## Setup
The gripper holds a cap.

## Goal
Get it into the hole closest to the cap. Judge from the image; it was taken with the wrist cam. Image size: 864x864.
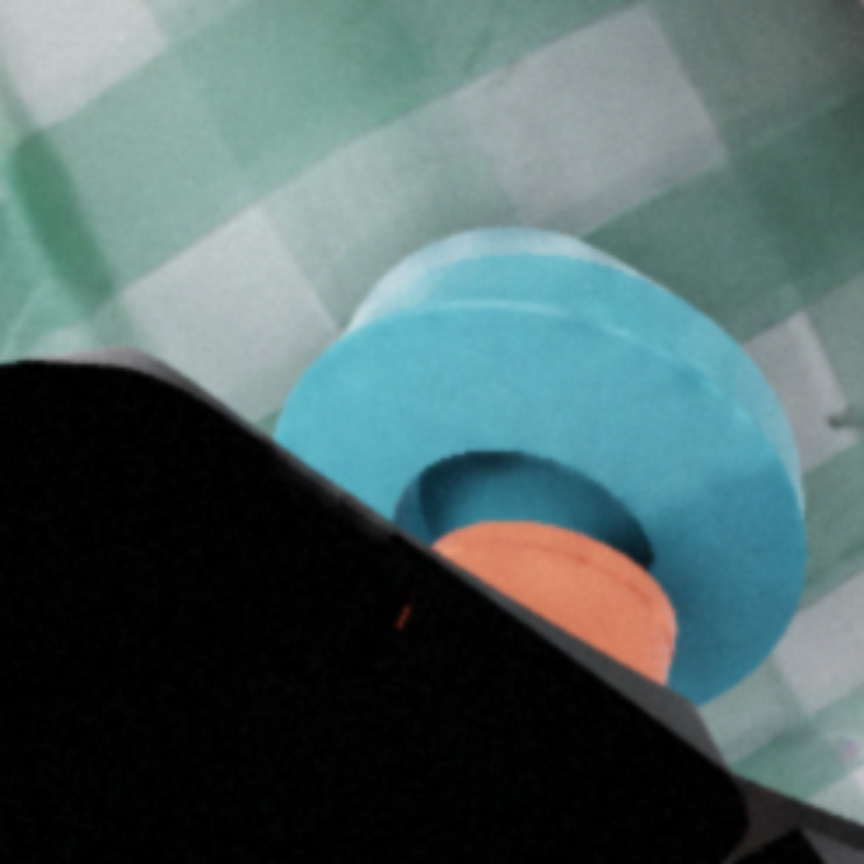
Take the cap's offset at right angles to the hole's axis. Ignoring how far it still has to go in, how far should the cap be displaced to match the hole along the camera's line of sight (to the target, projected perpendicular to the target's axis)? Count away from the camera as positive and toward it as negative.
-4.1 mm
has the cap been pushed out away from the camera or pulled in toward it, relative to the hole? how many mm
pushed out away from the camera, 4.1 mm
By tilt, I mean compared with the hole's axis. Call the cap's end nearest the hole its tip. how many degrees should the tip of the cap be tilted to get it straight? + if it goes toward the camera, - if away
-6°
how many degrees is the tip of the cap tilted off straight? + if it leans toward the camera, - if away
+6°
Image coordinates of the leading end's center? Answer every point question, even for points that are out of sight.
(543, 616)
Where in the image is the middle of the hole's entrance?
(519, 563)
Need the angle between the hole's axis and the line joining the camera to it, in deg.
45 degrees
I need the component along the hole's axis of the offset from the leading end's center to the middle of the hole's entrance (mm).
3.5 mm
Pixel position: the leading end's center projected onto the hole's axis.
(512, 582)
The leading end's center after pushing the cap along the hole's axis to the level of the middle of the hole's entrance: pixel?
(549, 597)
